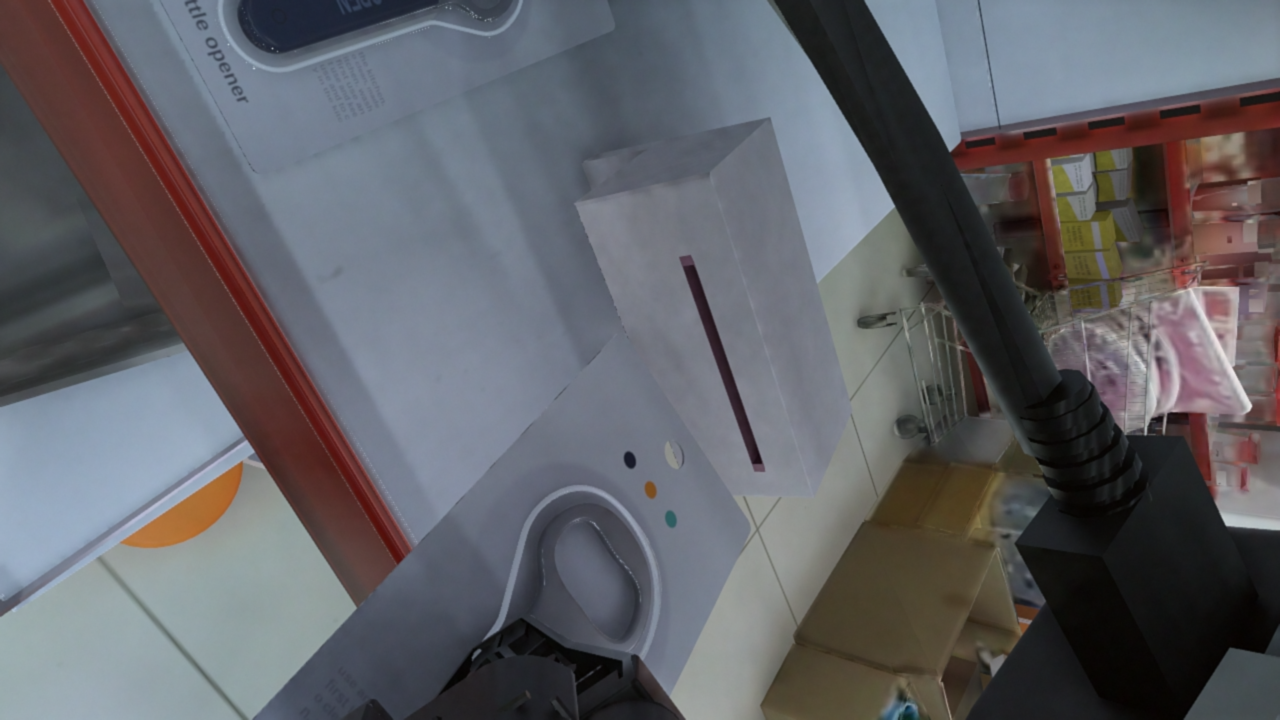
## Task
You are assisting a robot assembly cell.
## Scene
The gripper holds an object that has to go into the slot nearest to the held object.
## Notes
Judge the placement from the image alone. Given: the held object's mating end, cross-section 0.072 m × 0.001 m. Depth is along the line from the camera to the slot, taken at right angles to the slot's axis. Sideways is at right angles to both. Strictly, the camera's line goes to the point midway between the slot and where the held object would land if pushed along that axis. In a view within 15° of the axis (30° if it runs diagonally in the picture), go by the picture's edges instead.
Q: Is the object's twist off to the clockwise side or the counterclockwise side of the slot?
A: counterclockwise

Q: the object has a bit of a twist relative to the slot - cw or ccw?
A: ccw

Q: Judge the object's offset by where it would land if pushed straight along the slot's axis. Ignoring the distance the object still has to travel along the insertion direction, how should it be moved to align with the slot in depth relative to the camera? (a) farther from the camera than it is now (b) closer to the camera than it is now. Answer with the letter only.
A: a

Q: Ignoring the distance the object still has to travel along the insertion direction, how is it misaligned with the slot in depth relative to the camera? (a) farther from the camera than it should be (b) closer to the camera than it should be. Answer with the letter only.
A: b

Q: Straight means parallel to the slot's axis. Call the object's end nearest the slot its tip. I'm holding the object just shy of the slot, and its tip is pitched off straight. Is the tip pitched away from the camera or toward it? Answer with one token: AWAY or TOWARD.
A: AWAY

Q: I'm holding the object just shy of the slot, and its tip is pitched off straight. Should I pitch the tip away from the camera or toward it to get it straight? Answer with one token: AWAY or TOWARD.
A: TOWARD

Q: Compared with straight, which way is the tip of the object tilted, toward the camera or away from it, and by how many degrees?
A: Away from the camera, 2°

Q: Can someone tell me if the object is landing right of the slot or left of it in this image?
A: It's landing right of it.

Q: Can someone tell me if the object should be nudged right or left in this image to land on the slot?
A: It should be nudged left.

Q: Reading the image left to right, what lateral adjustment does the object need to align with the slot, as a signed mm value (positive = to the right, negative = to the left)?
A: -1 mm
